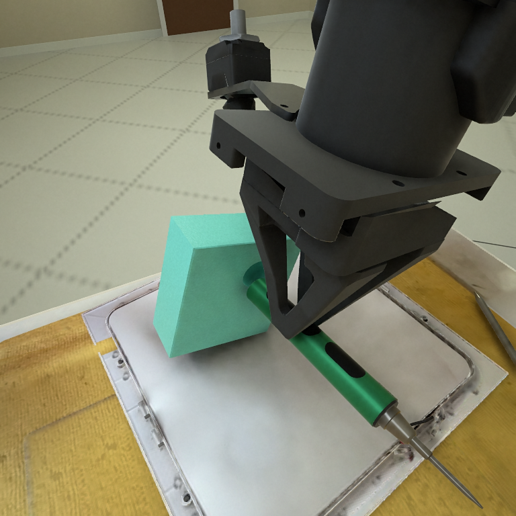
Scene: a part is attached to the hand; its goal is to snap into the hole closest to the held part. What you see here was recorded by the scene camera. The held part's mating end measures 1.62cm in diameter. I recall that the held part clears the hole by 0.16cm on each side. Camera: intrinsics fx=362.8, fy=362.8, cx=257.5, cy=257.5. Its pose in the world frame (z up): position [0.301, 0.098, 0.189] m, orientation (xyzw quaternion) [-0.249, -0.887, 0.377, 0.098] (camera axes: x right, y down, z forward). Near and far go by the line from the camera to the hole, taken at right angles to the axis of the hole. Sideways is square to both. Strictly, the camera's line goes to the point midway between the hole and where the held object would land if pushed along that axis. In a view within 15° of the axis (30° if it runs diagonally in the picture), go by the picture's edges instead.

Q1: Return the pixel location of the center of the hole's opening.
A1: (256, 274)
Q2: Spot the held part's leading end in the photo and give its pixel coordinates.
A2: (256, 288)
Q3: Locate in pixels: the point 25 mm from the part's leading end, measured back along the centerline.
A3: (283, 314)
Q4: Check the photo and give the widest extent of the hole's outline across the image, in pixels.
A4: 32
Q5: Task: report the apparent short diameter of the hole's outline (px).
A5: 19
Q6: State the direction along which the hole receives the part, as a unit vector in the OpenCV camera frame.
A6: [-0.52, -0.59, 0.62]
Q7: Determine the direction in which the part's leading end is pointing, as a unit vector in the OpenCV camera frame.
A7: [-0.59, -0.52, 0.62]
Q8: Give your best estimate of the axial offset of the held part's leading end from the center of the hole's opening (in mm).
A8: 4.7
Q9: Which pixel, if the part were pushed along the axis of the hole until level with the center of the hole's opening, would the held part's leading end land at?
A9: (252, 283)
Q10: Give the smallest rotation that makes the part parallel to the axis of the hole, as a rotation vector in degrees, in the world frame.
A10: [-3, 0, -5]
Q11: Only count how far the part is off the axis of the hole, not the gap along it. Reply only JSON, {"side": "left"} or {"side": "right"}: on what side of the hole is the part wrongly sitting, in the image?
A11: {"side": "left"}
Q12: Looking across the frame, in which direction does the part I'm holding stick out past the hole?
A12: To the left.
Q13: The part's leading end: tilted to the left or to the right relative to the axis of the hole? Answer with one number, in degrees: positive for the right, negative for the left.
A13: -6
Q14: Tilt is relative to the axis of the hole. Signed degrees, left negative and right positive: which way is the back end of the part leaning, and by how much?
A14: +6°
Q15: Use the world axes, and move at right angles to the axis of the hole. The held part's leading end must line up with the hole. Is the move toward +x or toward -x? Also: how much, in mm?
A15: 3.1 mm -x
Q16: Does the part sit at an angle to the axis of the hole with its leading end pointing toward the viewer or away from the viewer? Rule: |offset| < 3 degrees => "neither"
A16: neither
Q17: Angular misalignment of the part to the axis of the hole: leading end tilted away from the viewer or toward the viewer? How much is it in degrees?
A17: 0 degrees
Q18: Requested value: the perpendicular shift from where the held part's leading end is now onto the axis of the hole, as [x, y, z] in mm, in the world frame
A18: [-3.1, 0.0, 6.4]
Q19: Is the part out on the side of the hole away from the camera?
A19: Yes
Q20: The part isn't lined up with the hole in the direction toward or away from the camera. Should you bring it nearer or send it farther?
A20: Nearer
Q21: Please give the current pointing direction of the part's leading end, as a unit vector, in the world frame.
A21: [0.09, -0.99, -0.05]
